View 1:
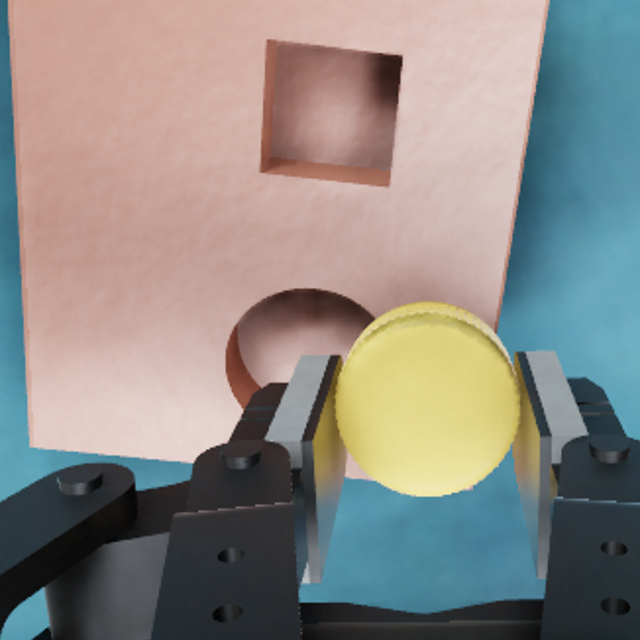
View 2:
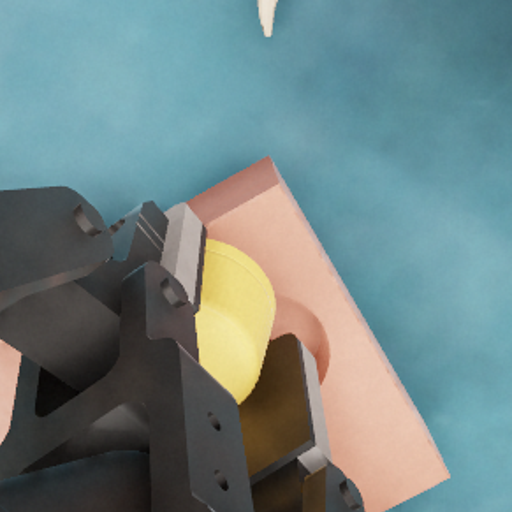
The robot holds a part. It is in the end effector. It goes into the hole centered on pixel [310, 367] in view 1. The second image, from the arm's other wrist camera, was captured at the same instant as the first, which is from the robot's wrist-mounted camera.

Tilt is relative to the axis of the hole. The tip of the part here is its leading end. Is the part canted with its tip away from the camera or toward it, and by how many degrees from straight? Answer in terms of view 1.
Tip away from the camera, 17°
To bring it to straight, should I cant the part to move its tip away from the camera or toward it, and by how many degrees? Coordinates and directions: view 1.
Tip toward the camera, 17°
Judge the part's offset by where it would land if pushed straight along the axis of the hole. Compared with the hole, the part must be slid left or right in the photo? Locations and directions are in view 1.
Left
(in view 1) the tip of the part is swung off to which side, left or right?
right
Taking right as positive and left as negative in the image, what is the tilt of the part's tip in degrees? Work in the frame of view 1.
3°
